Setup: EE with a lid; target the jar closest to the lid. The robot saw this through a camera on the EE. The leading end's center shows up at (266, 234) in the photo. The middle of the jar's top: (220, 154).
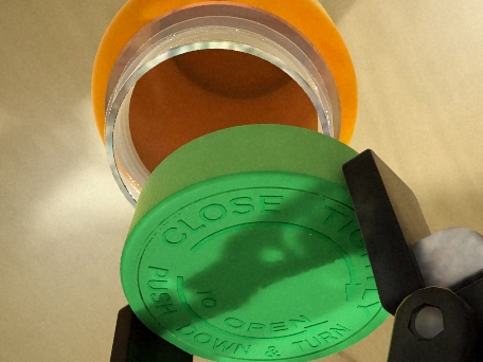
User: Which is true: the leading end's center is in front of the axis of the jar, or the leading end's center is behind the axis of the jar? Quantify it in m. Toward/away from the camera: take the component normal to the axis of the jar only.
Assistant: Behind, 0.0180 m

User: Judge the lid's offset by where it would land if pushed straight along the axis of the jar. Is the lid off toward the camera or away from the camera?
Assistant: away from the camera

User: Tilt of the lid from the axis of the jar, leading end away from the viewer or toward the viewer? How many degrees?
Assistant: Toward, 10°

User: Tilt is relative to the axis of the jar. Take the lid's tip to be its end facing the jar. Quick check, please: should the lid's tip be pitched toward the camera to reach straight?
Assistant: No

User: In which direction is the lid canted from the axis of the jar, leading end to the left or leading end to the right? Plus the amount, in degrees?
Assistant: 0°

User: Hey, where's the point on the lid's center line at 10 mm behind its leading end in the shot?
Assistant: (266, 261)

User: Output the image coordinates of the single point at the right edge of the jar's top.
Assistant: (332, 160)

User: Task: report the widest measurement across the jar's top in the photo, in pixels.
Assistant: 228 px

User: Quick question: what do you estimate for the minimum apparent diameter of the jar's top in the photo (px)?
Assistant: 203 px

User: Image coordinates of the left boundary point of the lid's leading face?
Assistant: (135, 228)

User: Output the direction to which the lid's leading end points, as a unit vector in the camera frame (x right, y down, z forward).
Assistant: [-0.04, -0.60, 0.80]

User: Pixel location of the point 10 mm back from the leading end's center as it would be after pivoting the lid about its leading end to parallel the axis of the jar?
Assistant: (267, 256)

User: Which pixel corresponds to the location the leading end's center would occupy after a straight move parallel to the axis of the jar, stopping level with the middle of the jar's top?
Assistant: (265, 212)
